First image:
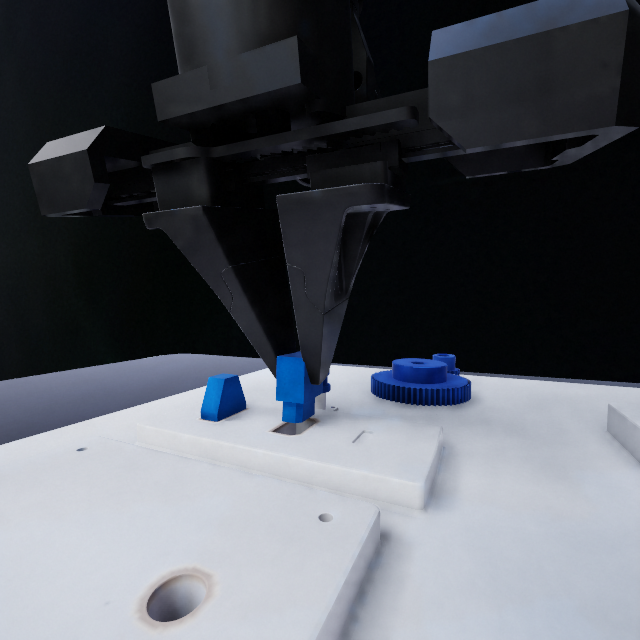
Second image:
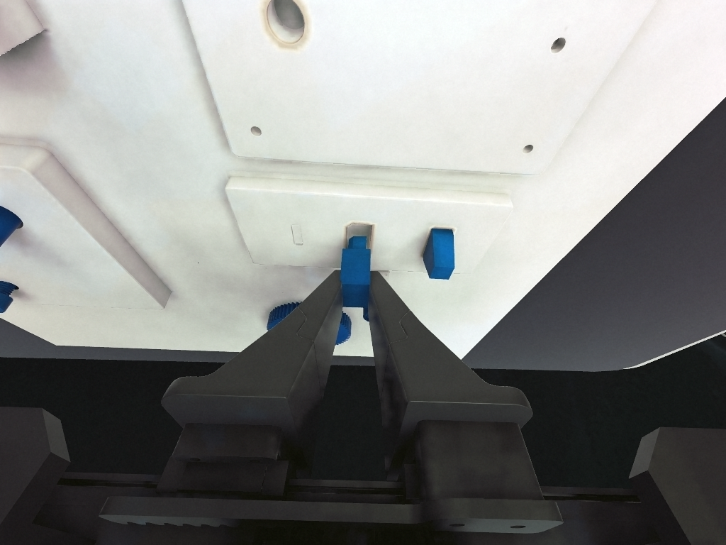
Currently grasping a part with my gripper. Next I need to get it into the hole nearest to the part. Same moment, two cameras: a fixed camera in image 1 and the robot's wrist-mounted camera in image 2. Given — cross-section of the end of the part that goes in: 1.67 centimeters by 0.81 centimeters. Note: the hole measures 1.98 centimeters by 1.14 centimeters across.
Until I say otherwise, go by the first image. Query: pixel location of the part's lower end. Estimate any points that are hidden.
(299, 417)
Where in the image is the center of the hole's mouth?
(296, 425)
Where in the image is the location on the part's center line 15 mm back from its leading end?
(300, 380)
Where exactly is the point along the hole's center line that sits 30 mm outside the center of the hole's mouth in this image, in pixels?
(295, 351)
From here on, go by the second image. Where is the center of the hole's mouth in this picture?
(358, 239)
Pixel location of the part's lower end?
(357, 247)
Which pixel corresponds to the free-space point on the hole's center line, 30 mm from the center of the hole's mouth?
(356, 295)
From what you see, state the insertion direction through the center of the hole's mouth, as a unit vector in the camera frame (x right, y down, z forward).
[0.01, -0.82, 0.57]
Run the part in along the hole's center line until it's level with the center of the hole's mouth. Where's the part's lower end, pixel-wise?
(357, 243)
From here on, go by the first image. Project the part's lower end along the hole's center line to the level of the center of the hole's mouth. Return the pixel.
(299, 423)
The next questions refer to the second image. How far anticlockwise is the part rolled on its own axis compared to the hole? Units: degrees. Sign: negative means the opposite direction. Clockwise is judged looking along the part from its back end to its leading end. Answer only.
3
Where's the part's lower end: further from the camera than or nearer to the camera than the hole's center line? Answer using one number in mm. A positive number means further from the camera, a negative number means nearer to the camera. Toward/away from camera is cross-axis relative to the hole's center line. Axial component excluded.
3
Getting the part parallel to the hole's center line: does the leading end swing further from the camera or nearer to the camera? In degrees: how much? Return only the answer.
2° further
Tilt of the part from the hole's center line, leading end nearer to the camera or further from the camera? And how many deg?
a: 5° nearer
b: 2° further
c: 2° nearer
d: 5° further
c
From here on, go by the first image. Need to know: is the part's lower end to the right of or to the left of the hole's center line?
right
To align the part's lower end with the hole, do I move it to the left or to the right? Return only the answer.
left
